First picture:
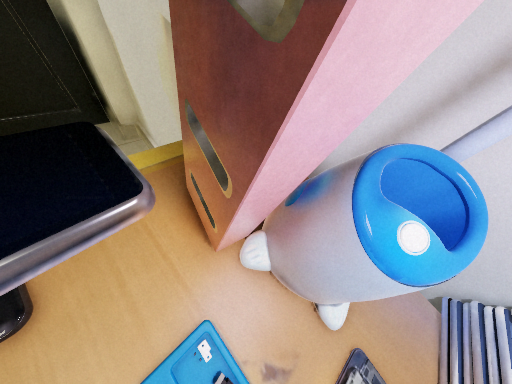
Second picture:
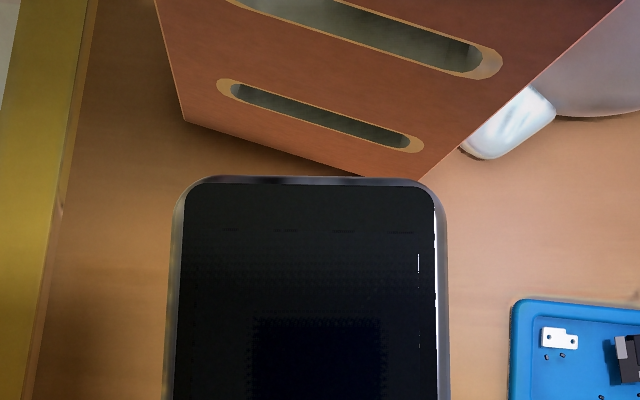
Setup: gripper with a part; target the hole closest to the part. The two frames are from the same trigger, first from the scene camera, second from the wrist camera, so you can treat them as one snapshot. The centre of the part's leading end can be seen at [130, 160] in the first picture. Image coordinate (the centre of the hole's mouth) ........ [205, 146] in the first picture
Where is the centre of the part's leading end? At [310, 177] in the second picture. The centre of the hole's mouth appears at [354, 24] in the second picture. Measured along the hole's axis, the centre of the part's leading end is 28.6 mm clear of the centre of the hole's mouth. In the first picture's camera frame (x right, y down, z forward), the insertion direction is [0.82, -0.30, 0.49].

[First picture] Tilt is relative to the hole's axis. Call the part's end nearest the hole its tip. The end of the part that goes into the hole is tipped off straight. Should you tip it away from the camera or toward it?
toward
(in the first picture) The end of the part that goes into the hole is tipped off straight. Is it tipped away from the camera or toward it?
away
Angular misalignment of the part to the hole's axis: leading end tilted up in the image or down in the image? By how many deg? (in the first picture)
10° up
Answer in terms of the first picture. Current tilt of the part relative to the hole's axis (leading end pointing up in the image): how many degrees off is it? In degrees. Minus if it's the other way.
10
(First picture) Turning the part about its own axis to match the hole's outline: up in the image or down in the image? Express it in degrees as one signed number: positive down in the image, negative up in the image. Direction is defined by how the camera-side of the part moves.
7
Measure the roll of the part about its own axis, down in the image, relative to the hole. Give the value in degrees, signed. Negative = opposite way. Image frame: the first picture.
-7
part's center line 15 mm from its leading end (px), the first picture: [77, 178]
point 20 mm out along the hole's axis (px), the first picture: [156, 154]
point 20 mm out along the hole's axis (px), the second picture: [322, 129]
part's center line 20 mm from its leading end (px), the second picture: [308, 297]
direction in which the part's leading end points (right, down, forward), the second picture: [0.02, -0.98, 0.21]
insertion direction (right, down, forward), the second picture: [0.28, -0.94, 0.21]
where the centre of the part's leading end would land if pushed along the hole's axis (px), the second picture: [355, 26]
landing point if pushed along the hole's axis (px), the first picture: [205, 147]
